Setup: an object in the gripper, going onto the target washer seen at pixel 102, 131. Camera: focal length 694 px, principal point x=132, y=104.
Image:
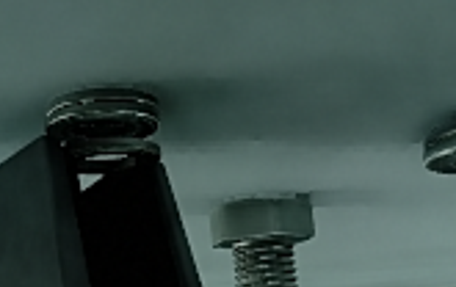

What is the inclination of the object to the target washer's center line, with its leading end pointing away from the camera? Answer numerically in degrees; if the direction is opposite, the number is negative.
0
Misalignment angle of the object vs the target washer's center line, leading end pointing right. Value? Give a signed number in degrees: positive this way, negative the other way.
0
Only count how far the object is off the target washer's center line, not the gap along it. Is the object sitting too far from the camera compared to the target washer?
Yes
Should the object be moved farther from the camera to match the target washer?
No
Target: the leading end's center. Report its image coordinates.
x=106, y=152
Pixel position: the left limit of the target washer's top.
x=44, y=133
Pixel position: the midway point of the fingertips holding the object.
x=55, y=186
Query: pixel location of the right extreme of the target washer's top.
x=160, y=128
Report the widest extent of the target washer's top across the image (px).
114
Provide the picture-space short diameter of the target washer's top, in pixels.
32
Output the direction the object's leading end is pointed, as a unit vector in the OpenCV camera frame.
[-0.06, -0.94, 0.32]
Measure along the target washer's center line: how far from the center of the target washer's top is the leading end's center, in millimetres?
2.1 mm
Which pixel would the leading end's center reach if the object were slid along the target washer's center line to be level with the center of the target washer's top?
x=105, y=140
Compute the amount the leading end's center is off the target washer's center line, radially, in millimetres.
6.3
